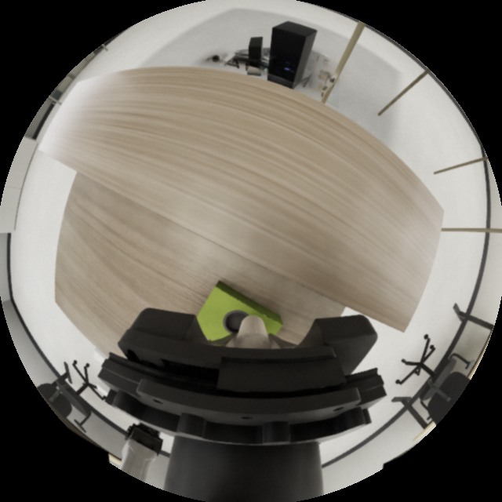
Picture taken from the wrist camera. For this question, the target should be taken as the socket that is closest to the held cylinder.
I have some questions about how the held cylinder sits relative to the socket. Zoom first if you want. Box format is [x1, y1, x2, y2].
[180, 280, 310, 410]
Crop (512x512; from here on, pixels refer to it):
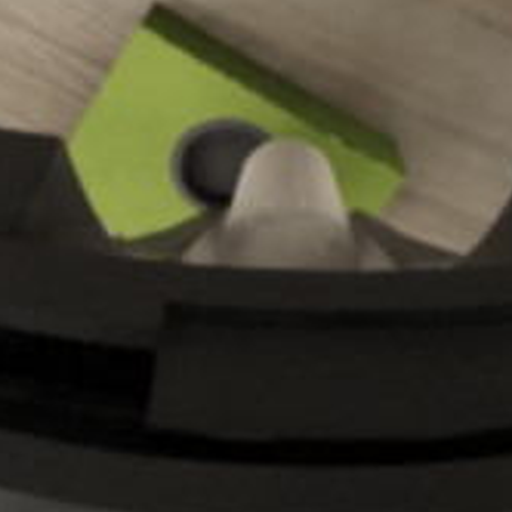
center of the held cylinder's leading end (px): (287, 181)
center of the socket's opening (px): (228, 170)
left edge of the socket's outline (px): (179, 165)
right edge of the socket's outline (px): (276, 174)
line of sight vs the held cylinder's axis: 12.1 degrees
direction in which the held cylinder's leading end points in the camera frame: [0.01, 0.21, 0.98]
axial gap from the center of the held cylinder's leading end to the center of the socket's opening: 15.8 mm
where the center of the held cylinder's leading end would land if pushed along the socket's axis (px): (287, 159)
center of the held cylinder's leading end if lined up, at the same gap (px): (224, 192)
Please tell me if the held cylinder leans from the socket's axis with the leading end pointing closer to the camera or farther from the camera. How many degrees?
farther, 17.0 degrees
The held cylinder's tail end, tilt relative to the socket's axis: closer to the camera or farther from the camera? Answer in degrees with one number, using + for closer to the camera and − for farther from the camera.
17.0
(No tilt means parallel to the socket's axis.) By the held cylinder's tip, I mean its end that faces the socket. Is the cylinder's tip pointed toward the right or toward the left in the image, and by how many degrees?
Toward the right, 1.7°
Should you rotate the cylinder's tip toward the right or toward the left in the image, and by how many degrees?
Toward the left, 1.7°
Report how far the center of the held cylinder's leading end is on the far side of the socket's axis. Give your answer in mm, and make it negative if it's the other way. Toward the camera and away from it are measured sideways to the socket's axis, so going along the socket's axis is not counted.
-6.2
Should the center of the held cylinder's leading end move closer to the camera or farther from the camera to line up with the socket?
farther
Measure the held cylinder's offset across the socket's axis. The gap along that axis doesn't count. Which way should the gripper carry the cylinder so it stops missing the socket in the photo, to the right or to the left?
It should carry it to the left.
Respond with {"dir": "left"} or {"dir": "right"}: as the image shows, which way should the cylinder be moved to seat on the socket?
{"dir": "left"}
